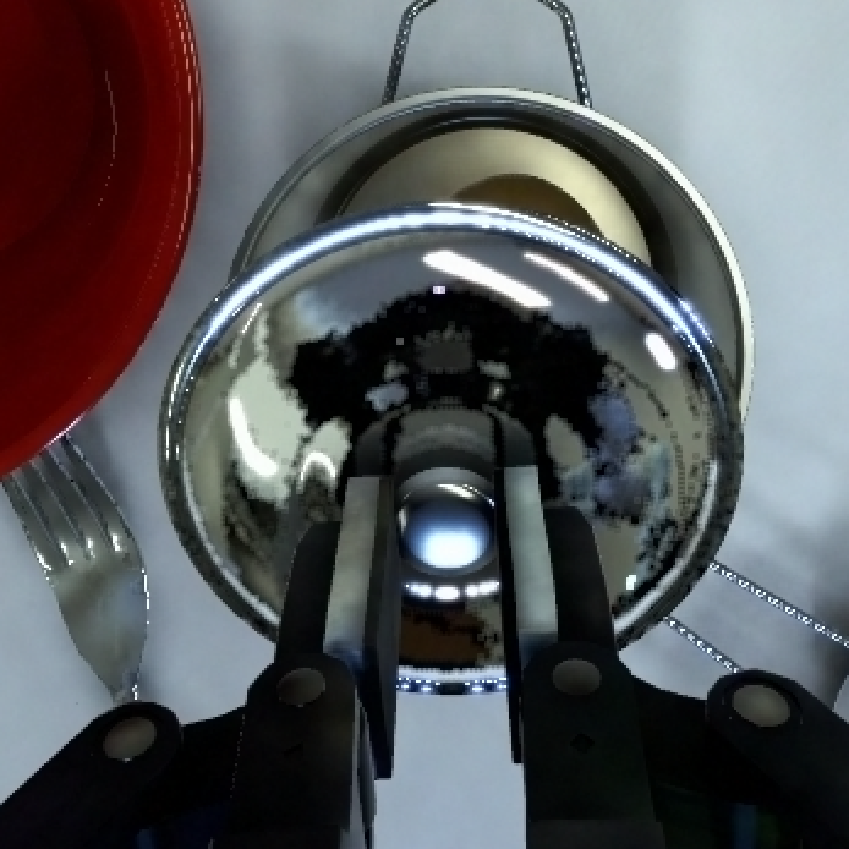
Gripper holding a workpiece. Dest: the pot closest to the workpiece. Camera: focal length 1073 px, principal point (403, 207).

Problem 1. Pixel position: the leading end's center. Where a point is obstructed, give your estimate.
(447, 471)
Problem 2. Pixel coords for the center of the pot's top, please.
(480, 354)
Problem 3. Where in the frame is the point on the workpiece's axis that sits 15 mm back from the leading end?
(447, 530)
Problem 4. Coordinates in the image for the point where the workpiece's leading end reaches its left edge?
(158, 471)
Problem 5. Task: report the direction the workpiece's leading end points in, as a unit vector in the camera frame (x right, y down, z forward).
[0.04, -0.36, 0.93]
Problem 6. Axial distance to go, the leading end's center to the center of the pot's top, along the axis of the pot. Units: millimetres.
Can't tell exactly when looking along the axis: about 9 to 29 mm. A side view would settle it.
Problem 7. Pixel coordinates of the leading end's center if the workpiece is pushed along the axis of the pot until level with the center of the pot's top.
(452, 437)
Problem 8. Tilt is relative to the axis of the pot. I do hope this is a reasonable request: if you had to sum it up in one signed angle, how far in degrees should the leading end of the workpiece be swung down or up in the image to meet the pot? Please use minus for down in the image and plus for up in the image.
-16°
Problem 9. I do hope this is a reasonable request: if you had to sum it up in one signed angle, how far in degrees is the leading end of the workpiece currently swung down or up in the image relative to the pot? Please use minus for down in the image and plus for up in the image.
+16°
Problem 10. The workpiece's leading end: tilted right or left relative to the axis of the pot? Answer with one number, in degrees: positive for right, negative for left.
-3
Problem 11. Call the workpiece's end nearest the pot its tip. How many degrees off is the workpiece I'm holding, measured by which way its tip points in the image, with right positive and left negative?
-3°
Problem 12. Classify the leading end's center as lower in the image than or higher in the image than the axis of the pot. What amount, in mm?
lower, 15.3 mm
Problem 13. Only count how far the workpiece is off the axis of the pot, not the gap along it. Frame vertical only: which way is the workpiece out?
Toward the bottom
